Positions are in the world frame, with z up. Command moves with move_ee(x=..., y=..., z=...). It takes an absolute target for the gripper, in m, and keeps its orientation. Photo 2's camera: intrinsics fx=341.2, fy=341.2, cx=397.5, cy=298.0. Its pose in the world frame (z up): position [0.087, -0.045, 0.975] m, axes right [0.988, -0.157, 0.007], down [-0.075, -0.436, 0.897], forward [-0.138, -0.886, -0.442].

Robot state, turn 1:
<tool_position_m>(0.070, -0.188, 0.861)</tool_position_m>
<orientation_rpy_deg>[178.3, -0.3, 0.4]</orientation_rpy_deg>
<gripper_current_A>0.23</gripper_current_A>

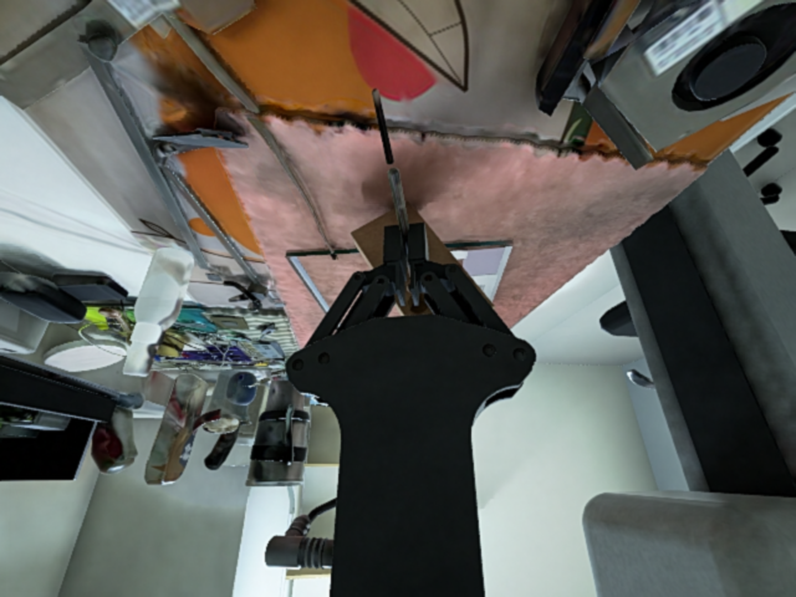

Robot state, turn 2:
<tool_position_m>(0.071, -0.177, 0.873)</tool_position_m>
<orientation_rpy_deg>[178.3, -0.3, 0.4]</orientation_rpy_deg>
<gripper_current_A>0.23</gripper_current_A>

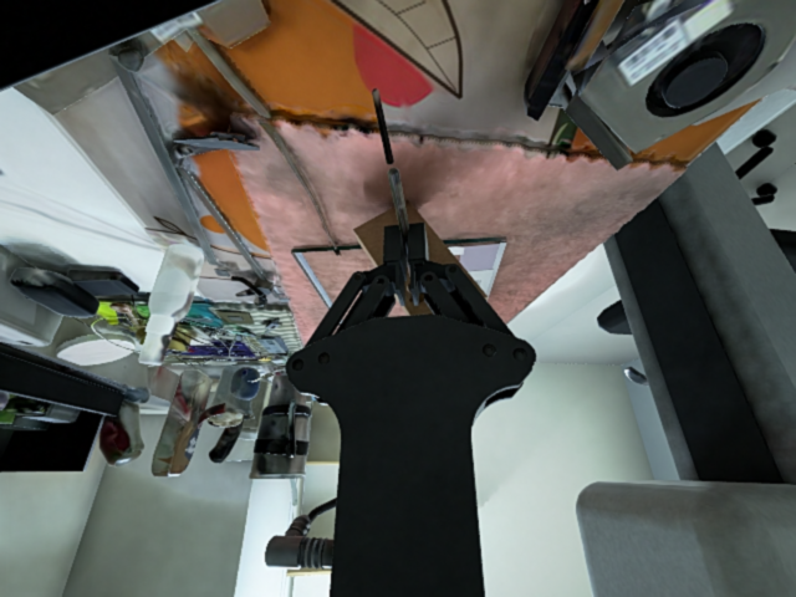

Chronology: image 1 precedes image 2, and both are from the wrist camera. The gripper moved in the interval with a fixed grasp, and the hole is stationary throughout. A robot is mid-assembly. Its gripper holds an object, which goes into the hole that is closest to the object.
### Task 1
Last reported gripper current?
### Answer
0.23 A
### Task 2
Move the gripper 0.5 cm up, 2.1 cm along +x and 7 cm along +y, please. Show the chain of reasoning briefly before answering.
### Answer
Now at (0.071, -0.177, 0.873)
Move by (0.021, 0.070, 0.005)
x: 0.071 + 0.021 = 0.092
y: -0.177 + 0.070 = -0.107
z: 0.873 + 0.005 = 0.878
Answer: move_ee(x=0.092, y=-0.107, z=0.878)
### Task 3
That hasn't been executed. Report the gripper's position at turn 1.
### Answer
(0.070, -0.188, 0.861)
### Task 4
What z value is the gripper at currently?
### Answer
0.873
